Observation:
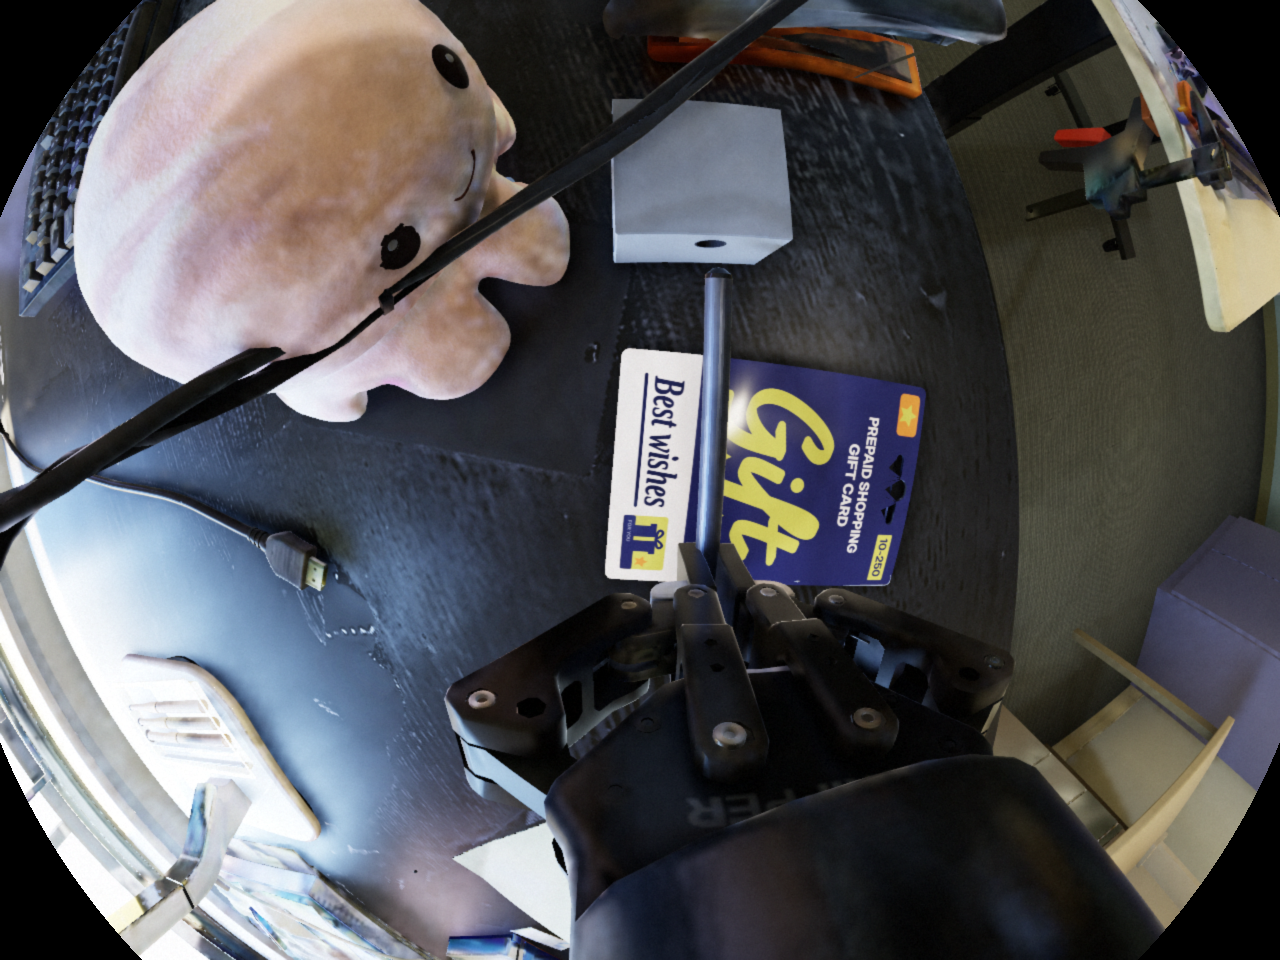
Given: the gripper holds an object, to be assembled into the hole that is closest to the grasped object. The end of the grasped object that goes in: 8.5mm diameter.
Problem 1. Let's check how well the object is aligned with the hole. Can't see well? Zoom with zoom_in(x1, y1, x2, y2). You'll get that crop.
zoom_in(640, 200, 800, 360)
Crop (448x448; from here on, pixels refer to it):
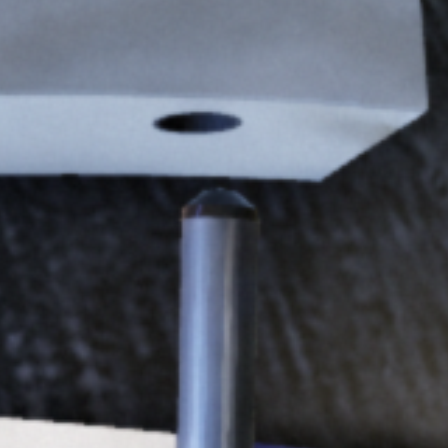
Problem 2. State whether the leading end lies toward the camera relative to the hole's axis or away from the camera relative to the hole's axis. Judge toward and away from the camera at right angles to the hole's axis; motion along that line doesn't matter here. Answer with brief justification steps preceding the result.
Leading end at [220, 188], hole at [197, 123]
Gap along the axis ≈ 9.6 mm
Pushed straight in, it lands at [216, 105]
Its miss has a component of 17.2 px toward the camera
Scale that way ≈ 2.18 px/mm
Offset = 17.2 / 2.18 = 7.9 mm
Final answer: Toward
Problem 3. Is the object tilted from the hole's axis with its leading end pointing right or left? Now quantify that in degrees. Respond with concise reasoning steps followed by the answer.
Leading end at [220, 188]
20 mm back along its center line: [217, 367]
If it were straight, that would be at [226, 367]
The difference has a component of 8.6 px left
At about 9.16 px/mm, that's 8.6 / 9.16 = 0.9 mm
Its back end leans asin(0.9 / 20) = 3° that way, so its leading end points right
Final answer: 3° right
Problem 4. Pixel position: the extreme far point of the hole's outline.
[197, 132]
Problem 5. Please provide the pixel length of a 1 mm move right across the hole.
8.7
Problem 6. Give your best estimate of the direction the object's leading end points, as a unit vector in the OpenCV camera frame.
[0.00, -0.95, -0.31]
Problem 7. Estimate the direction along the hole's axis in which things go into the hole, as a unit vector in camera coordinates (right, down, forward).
[-0.03, -0.97, -0.24]
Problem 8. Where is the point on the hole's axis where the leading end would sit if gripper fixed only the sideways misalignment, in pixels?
[200, 202]
